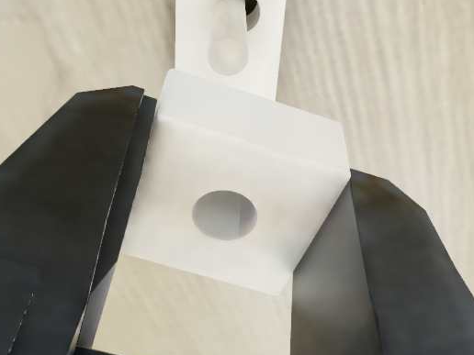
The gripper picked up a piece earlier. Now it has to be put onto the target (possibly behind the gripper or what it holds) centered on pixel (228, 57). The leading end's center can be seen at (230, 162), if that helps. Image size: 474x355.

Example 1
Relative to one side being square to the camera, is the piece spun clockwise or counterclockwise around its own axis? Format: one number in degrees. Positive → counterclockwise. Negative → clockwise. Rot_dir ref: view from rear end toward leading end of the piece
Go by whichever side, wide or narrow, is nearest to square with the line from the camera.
-14
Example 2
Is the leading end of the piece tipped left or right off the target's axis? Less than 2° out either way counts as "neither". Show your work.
Leading end at (230, 162)
10 mm back along its center line: (226, 197)
If it were straight, that would be at (230, 192)
The difference has a component of 3.1 px left
At about 6.07 px/mm, that's 3.1 / 6.07 = 0.5 mm
Its rear end leans asin(0.5 / 10) = 3° that way, so its leading end points right
Answer: Right
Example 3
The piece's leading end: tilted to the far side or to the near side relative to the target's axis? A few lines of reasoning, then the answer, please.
Leading end at (230, 162)
10 mm back along its center line: (226, 197)
If it were straight, that would be at (230, 192)
The difference has a component of 4.9 px to the far side
At about 5.07 px/mm, that's 4.9 / 5.07 = 1.0 mm
Its rear end leans asin(1.0 / 10) = 6° that way, so its leading end points to the near side
Answer: Near side
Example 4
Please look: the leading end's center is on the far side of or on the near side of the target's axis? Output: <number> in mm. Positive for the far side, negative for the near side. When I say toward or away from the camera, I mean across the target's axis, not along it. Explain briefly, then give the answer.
Leading end at (230, 162), target at (228, 57)
Gap along the axis ≈ 34.0 mm
Pushed straight on, it lands at (230, 87)
Its miss has a component of 30.1 px to the far side
Scale that way ≈ 4.23 px/mm
Offset = 30.1 / 4.23 = 7.1 mm
Answer: 7.1
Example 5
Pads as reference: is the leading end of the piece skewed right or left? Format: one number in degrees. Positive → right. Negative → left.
0
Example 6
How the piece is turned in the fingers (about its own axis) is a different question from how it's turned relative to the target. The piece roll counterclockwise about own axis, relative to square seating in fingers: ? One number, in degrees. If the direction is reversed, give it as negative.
0
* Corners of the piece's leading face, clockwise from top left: (169, 65), (343, 121), (279, 240), (130, 197)
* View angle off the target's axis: 20°
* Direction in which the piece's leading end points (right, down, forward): [0.06, -0.62, 0.78]
